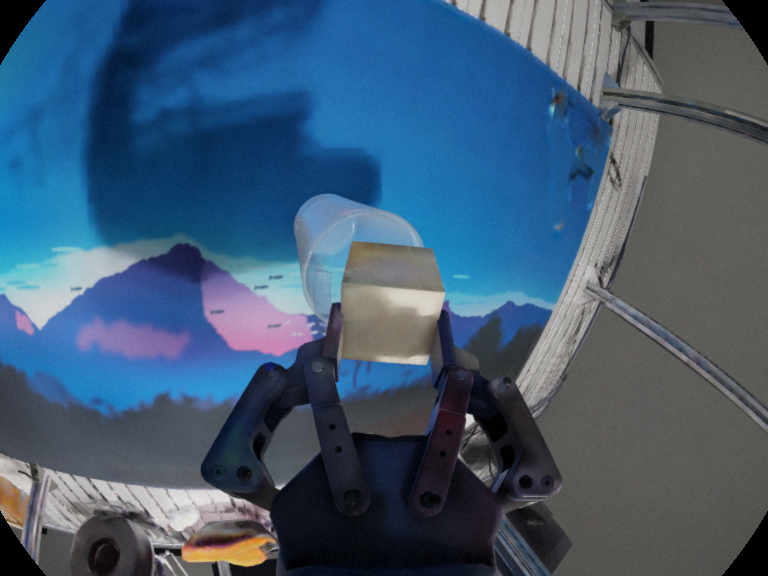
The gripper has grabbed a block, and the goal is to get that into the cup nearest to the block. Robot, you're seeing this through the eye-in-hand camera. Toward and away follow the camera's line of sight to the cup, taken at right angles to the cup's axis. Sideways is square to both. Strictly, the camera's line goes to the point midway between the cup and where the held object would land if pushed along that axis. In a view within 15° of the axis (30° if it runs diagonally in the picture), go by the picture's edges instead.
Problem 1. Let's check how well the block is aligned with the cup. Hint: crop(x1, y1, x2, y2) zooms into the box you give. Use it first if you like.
crop(250, 120, 500, 370)
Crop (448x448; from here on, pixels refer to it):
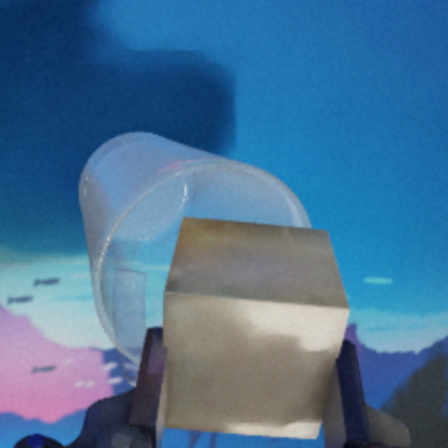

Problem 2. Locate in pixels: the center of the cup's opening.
[212, 279]

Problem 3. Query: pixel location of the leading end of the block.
[248, 285]

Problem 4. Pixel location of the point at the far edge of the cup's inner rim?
[270, 341]

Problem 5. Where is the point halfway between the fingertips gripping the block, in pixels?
[248, 348]

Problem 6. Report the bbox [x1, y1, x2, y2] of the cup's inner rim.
[100, 168, 311, 373]

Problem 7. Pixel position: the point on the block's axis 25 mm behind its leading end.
[248, 324]

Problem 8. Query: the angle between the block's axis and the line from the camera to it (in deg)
31

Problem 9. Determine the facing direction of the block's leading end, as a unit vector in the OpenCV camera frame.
[0.01, -0.53, 0.85]

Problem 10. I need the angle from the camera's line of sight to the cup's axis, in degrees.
33

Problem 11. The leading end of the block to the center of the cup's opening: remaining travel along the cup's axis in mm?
13 mm

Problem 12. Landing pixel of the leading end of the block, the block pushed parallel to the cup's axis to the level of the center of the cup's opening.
[234, 271]

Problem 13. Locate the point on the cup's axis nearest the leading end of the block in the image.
[225, 294]

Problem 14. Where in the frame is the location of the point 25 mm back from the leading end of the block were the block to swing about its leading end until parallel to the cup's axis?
[279, 317]

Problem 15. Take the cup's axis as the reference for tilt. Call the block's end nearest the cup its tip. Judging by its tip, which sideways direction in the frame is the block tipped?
Right

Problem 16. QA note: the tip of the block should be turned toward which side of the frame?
Left

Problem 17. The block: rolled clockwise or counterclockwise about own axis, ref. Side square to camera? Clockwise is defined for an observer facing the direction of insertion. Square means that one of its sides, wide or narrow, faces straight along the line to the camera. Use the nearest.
clockwise
